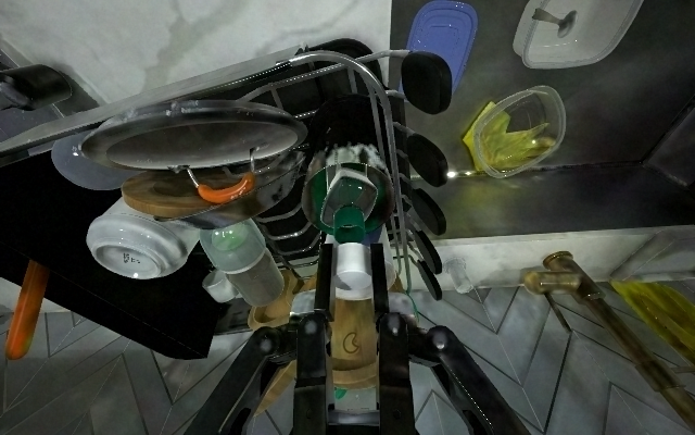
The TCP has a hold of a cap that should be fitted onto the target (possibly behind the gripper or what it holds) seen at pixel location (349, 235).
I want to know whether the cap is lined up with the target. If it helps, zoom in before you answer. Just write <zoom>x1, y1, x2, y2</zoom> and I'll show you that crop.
<zoom>290, 200, 400, 310</zoom>
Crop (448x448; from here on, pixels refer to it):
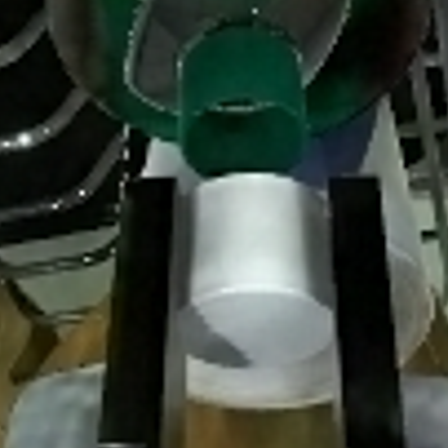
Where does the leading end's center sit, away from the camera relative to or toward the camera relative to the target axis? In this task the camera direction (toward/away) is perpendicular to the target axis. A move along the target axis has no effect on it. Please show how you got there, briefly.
Leading end at (250, 219), target at (244, 142)
Gap along the axis ≈ 13.1 mm
Pushed straight on, it lands at (247, 154)
Its miss has a component of 12.2 px away from the camera
Scale that way ≈ 4.46 px/mm
Offset = 12.2 / 4.46 = 2.7 mm
Answer: away
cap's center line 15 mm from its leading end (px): (253, 312)
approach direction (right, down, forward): [-0.03, -0.66, 0.75]
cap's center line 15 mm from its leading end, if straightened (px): (255, 305)
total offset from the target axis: 2.8 mm
